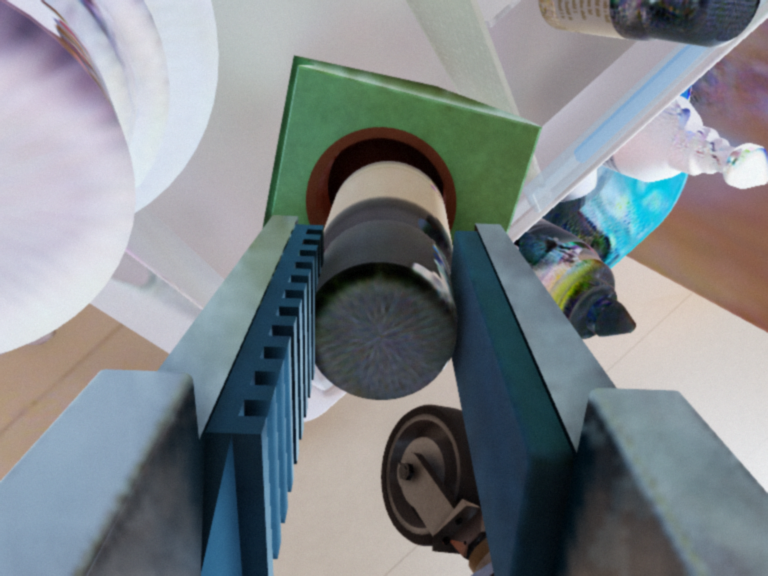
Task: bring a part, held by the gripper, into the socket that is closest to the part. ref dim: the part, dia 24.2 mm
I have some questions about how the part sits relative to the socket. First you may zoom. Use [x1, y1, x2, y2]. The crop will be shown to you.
[240, 80, 570, 410]
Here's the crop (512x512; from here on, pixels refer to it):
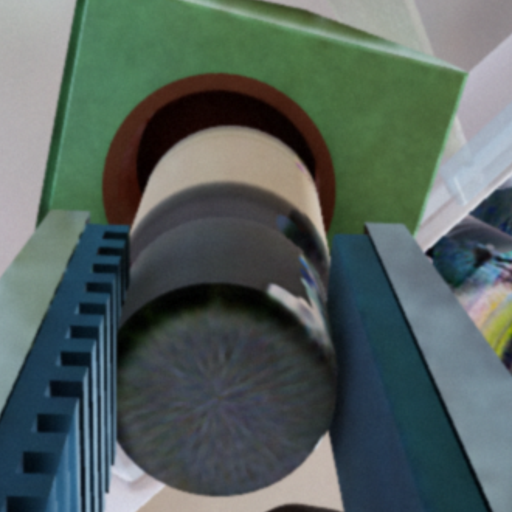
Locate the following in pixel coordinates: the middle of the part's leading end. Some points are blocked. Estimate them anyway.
(230, 211)
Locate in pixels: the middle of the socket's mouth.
(218, 193)
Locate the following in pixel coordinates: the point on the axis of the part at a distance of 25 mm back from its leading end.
(226, 269)
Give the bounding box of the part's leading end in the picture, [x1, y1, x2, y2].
[144, 123, 317, 293]
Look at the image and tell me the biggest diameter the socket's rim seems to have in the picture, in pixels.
203
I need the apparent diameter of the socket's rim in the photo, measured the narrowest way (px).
198
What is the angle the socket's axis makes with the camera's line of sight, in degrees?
13
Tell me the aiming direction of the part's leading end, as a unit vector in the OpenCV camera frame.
[0.03, -0.38, 0.93]
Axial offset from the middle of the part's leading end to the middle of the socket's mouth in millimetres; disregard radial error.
Can't tell exactly from nearly end-on: roughly 0 to 14 mm. A look from the side would settle it.
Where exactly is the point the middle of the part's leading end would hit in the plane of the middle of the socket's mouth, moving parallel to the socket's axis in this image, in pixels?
(231, 206)
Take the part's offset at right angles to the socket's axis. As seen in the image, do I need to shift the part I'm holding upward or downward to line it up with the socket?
upward
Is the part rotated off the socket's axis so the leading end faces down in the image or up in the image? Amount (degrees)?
2 degrees up
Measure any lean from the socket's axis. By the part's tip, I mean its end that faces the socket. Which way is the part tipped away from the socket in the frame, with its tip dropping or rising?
rising
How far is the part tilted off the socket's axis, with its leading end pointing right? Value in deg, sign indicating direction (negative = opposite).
-2
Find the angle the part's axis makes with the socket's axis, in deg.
3
